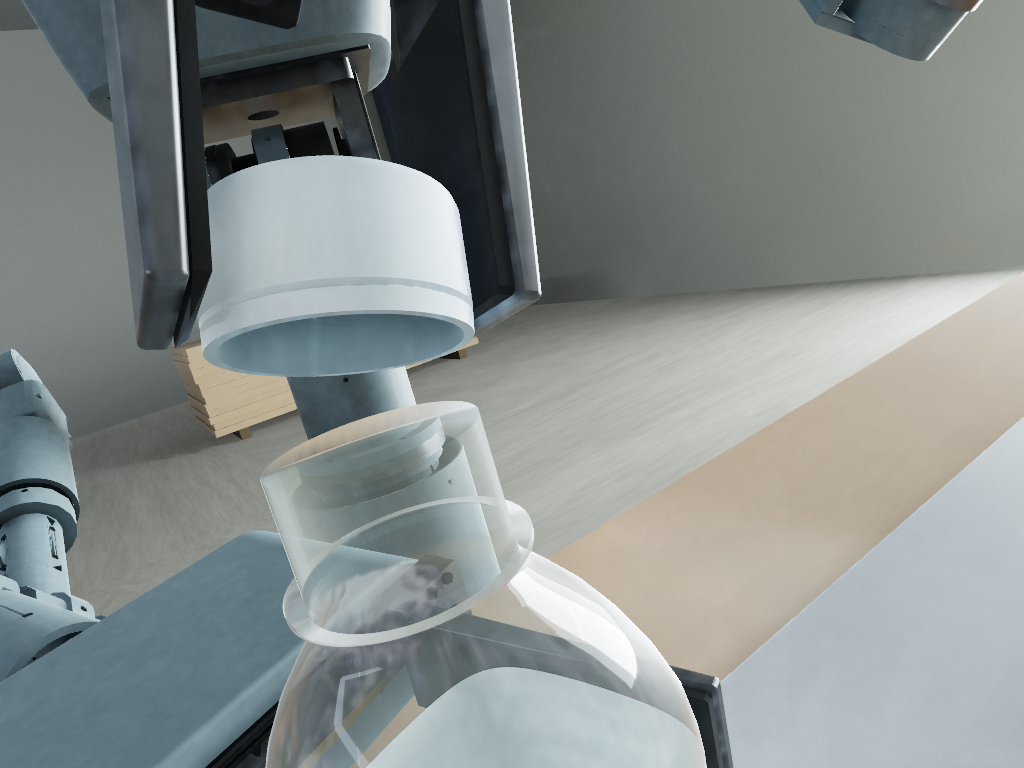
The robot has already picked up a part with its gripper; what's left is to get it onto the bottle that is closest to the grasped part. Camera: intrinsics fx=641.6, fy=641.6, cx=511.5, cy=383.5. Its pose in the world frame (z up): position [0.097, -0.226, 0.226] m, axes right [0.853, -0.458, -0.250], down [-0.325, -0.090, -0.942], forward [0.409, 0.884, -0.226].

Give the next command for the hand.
Swing the part's top 12° left and 20° to the near side, pivoting on its leading end. Then guide it straight on.

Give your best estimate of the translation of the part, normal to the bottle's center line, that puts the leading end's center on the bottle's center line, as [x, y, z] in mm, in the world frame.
[-0.4, 0.2, 0.0]

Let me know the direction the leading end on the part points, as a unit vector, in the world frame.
[-0.26, -0.29, -0.92]

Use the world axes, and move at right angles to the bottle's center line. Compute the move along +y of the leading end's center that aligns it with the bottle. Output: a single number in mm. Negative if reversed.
0

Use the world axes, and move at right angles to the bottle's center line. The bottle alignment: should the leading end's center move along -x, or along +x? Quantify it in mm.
0 mm

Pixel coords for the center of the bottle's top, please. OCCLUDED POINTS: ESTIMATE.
(372, 439)

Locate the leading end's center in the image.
(346, 348)

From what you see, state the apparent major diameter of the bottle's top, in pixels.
228 px

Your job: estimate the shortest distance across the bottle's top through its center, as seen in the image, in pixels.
55 px

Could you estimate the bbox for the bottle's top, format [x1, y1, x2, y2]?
[262, 400, 478, 490]

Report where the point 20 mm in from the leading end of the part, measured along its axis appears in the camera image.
(332, 218)

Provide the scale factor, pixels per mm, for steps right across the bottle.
6.9

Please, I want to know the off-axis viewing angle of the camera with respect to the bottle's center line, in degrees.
76°

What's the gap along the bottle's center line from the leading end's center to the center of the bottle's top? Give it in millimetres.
14 mm

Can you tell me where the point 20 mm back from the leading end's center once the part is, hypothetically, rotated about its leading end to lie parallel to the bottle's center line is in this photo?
(301, 209)

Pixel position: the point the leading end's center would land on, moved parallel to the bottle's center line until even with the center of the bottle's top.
(375, 439)
